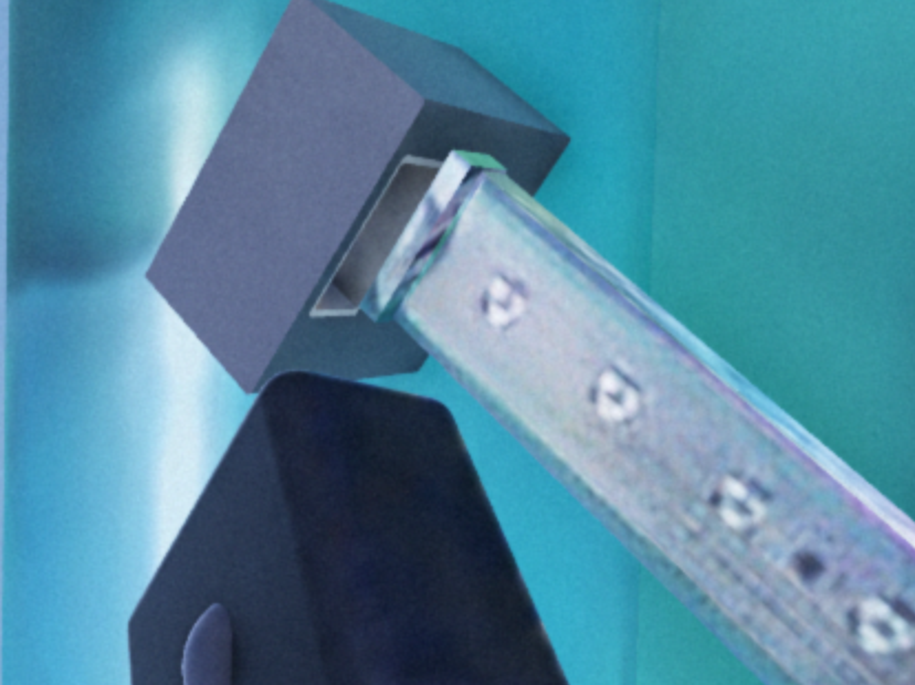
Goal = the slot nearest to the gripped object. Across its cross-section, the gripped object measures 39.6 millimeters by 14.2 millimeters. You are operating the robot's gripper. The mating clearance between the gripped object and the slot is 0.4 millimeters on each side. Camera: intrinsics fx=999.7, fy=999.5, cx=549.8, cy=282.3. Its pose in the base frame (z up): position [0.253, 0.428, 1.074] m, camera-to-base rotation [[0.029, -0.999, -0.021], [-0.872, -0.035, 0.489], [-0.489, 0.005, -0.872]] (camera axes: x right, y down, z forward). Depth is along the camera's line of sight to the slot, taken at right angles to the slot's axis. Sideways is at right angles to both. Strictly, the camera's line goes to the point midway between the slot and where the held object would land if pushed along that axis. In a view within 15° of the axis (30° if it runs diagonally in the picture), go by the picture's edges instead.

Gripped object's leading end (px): (422, 230)
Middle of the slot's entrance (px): (378, 239)
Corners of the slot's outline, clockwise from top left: (402, 162), (443, 169), (357, 308), (313, 310)
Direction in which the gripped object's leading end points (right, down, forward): [-0.70, -0.62, 0.37]
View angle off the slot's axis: 59°
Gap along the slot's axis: 13.6 mm
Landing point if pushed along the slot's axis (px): (382, 192)
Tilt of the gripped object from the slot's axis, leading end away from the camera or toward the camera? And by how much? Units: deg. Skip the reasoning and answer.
Toward, 1°
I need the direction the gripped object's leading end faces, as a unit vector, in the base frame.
[0.59, 0.81, 0.02]
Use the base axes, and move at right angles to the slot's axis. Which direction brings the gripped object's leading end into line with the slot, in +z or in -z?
-z
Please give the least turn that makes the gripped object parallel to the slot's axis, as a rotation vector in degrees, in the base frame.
[-1, 1, 0]
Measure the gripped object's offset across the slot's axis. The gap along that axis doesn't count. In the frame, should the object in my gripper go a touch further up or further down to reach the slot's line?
down
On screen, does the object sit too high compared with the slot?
Yes
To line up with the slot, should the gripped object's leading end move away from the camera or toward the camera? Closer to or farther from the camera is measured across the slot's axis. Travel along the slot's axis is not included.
Away
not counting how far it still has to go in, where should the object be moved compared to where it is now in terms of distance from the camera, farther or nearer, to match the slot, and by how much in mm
farther, 12.4 mm
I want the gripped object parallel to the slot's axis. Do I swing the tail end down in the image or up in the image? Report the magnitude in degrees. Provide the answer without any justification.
0°
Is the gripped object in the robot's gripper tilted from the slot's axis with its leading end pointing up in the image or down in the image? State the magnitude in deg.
0°
